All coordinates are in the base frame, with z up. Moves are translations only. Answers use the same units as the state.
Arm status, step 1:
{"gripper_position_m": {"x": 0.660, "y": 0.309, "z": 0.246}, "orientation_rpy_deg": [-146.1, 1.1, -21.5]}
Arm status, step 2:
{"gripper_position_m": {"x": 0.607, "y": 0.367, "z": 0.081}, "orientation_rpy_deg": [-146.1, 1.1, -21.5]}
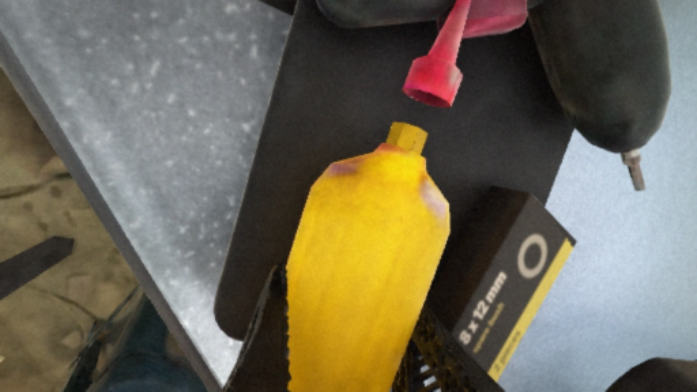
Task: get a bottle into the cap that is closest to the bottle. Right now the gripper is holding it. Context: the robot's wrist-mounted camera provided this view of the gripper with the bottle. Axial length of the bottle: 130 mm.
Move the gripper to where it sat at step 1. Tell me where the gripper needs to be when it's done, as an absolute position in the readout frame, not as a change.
{"x": 0.660, "y": 0.309, "z": 0.246}
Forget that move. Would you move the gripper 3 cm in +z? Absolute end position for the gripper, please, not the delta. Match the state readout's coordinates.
{"x": 0.607, "y": 0.367, "z": 0.111}
